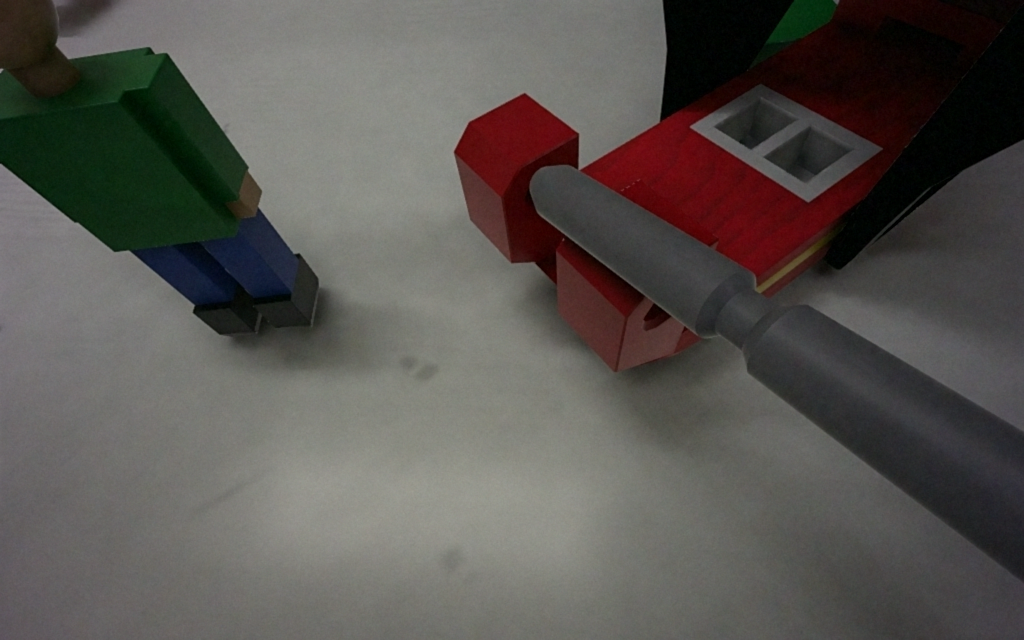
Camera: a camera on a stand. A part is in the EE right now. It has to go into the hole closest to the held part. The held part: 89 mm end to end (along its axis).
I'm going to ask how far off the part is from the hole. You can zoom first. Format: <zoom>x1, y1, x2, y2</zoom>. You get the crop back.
<zoom>420, 0, 770, 350</zoom>
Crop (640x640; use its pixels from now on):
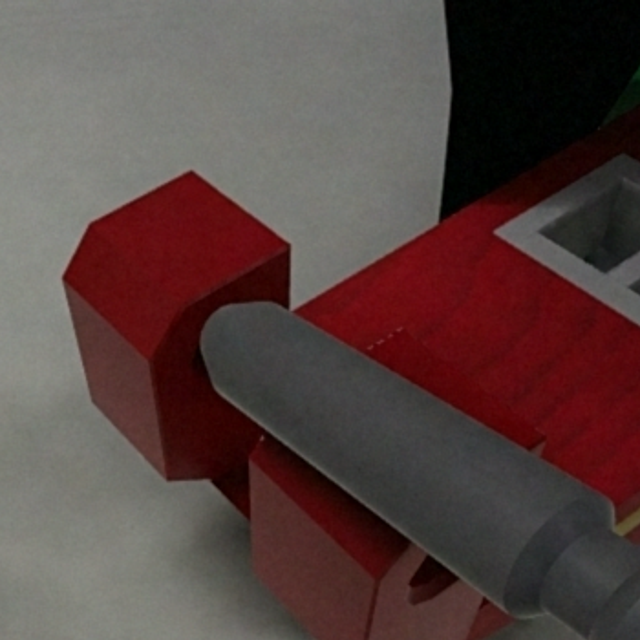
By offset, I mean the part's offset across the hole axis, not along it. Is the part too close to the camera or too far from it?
Too close
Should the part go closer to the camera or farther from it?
Farther
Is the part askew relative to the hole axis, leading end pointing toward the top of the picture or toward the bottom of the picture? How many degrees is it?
down, 5 degrees
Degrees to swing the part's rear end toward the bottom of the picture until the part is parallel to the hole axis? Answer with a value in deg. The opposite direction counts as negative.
5
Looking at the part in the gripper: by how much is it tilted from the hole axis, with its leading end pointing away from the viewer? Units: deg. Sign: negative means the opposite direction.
14
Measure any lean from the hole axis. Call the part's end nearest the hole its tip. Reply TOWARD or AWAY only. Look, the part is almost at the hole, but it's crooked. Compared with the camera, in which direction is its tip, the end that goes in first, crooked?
AWAY
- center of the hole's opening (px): (232, 355)
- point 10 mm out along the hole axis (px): (301, 417)
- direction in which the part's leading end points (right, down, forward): [-0.49, -0.55, 0.68]
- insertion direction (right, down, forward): [-0.58, -0.67, 0.46]
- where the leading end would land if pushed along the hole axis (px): (182, 296)
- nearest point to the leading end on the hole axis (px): (271, 390)
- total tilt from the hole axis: 15 degrees
